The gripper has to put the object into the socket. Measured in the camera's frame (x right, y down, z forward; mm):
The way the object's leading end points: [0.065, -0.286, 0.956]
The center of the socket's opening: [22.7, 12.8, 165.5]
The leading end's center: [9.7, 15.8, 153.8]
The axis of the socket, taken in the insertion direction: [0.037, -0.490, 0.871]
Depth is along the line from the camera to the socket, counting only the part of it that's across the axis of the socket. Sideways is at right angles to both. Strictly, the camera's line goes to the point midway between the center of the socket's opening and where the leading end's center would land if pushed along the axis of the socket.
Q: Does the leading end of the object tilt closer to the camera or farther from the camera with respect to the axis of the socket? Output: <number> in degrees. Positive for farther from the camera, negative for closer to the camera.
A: 13

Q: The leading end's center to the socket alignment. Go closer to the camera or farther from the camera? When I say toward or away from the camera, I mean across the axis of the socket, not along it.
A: Farther

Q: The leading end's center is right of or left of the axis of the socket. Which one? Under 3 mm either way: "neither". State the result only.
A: Left
